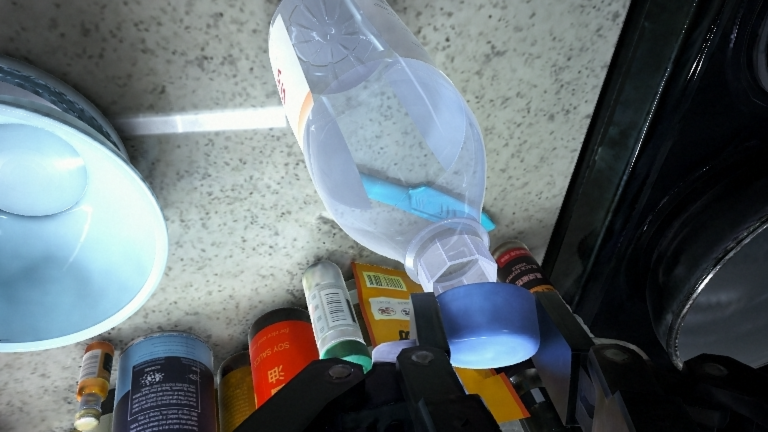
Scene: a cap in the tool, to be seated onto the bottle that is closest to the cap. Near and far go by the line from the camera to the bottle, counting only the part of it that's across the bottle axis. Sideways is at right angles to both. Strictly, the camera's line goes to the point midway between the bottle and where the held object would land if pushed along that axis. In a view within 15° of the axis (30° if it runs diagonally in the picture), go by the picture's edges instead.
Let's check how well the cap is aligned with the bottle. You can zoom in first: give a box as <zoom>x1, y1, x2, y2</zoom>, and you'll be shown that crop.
<zoom>380, 150, 620, 390</zoom>
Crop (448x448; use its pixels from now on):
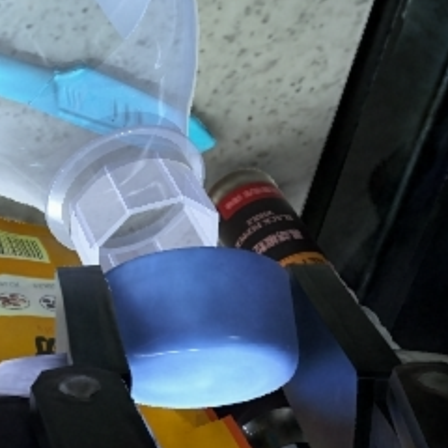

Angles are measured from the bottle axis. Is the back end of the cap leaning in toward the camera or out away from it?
away

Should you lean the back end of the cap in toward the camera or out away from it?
toward

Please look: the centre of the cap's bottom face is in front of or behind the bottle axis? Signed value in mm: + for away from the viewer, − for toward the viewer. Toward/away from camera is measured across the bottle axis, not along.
-11.4

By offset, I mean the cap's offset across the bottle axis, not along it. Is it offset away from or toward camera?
Toward

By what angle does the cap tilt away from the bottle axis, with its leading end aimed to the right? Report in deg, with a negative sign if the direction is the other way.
20

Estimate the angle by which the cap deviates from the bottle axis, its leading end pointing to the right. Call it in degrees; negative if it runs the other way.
20
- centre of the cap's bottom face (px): [189, 289]
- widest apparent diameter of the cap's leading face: 199 px
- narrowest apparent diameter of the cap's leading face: 80 px
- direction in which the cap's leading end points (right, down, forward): [-0.01, -0.84, 0.55]
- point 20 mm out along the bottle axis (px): [199, 331]
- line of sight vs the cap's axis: 66 deg
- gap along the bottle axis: 19.6 mm
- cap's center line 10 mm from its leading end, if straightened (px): [214, 335]
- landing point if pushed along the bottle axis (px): [145, 209]
